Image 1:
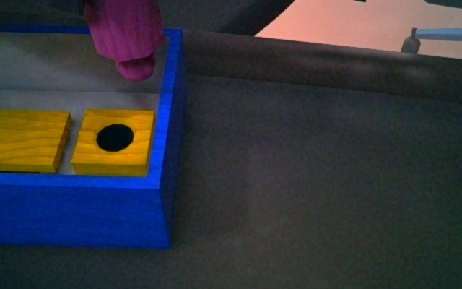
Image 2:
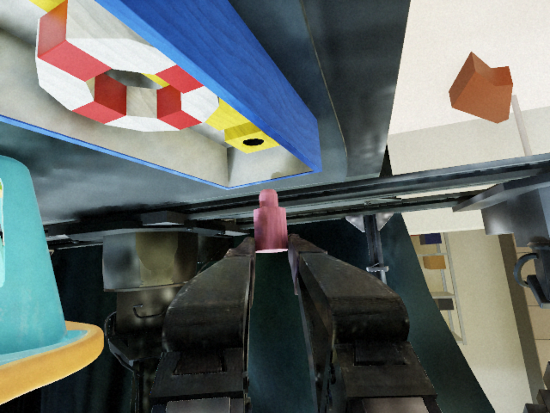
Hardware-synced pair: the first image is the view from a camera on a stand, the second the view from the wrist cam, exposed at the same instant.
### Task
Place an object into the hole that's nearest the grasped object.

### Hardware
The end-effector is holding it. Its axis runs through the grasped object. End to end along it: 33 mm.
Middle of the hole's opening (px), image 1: (114, 135)
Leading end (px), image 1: (138, 72)
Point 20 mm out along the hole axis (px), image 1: (102, 87)
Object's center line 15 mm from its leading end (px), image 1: (126, 26)
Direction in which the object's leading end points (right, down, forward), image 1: [0.06, 0.66, 0.75]
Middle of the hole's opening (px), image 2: (253, 143)
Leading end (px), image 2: (267, 190)
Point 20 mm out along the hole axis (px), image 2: (255, 179)
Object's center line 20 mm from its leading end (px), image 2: (270, 226)
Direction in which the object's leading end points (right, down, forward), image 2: [-0.07, -0.97, 0.25]
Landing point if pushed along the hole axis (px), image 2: (264, 148)
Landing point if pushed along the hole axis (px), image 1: (149, 132)

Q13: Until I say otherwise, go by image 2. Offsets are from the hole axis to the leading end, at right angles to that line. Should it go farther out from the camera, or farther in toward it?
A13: Farther in toward the camera, 8.6 mm.

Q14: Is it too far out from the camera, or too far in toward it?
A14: Too far out from the camera, 8.6 mm.

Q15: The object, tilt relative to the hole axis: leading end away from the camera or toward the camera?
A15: Away

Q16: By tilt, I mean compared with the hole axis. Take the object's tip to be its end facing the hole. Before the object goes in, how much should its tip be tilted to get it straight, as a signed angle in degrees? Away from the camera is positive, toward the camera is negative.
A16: -4°

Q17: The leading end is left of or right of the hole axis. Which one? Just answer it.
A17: Right

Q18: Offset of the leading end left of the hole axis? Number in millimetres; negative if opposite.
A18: -6.0

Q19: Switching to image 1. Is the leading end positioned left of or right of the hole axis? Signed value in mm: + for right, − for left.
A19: 10.3

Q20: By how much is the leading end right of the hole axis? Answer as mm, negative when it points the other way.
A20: 10.3
